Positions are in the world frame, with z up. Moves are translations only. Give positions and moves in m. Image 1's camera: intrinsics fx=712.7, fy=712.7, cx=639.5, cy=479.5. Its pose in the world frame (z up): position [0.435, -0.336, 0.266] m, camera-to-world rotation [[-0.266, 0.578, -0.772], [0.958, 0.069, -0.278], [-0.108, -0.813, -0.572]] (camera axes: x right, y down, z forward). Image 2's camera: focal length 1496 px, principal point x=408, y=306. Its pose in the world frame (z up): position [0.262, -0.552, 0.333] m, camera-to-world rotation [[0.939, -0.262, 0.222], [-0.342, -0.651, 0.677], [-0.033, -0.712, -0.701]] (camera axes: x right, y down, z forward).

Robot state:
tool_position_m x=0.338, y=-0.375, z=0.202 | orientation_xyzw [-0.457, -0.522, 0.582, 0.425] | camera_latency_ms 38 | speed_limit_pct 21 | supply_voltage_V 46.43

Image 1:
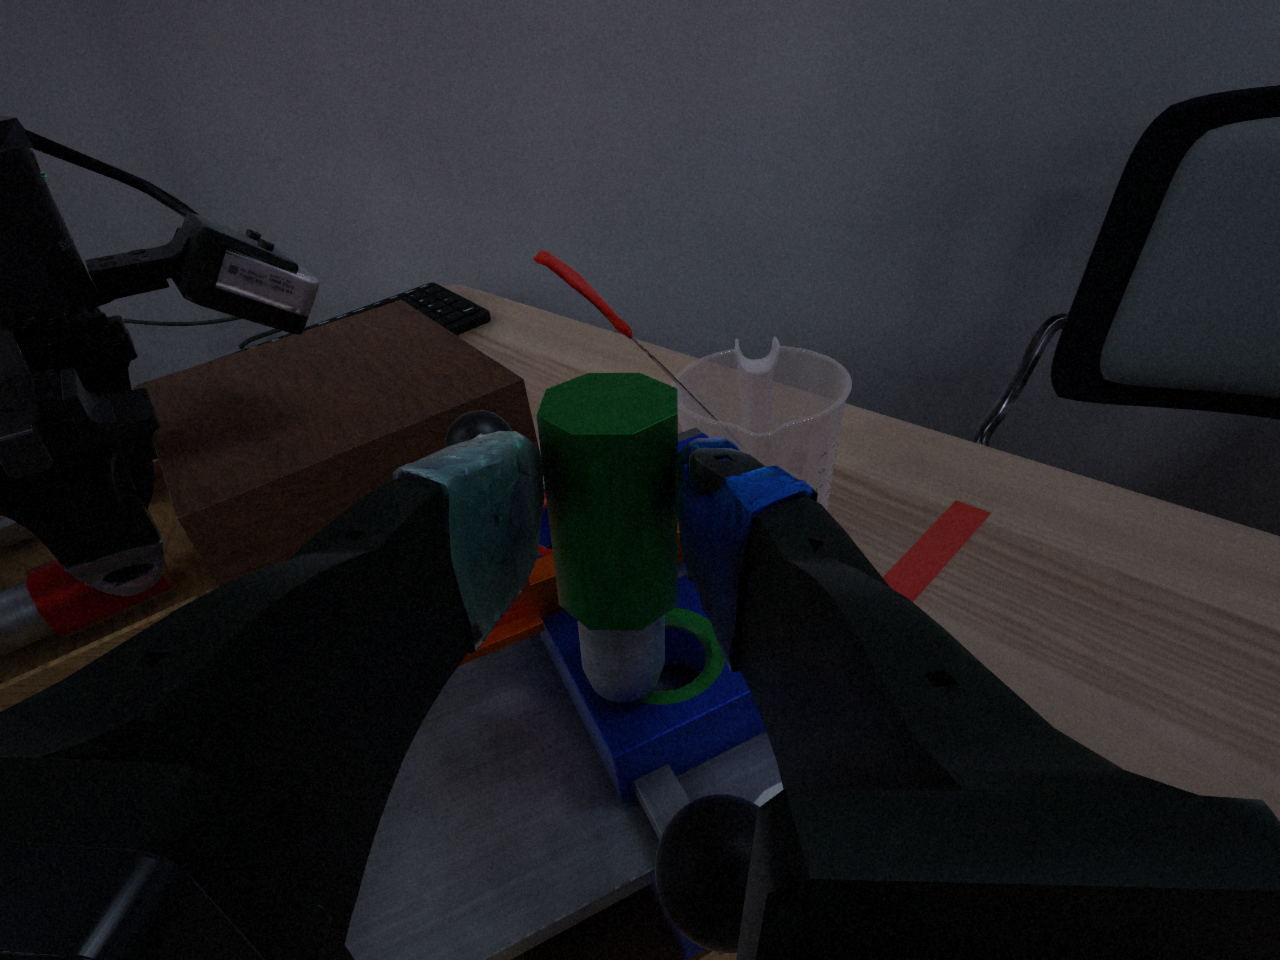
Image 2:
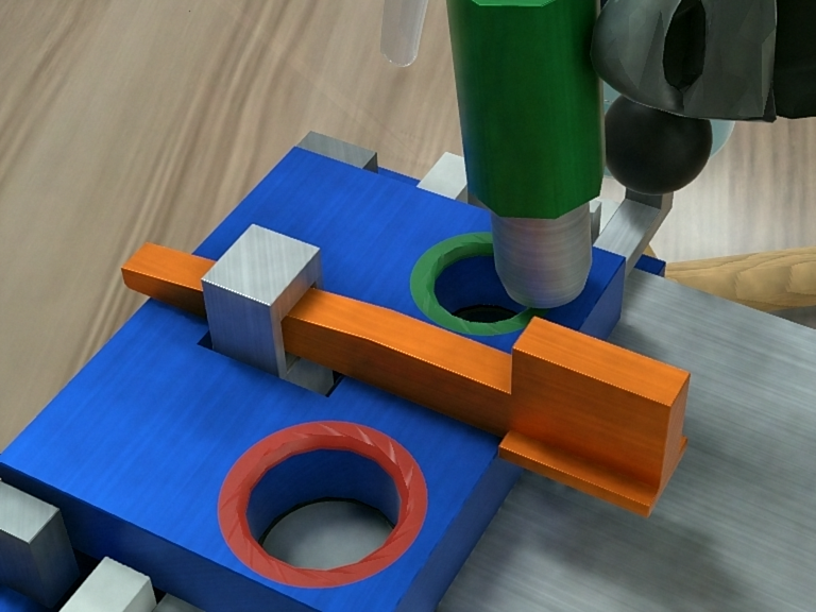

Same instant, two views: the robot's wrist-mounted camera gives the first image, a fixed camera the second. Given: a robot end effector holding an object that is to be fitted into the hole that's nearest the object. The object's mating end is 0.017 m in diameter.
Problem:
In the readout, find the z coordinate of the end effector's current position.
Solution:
0.202 m
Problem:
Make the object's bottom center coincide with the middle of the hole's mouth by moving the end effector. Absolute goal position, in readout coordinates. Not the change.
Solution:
x=0.329, y=-0.369, z=0.200
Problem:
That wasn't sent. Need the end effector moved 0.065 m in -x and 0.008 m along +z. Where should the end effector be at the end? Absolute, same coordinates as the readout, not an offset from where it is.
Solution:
x=0.273, y=-0.375, z=0.210
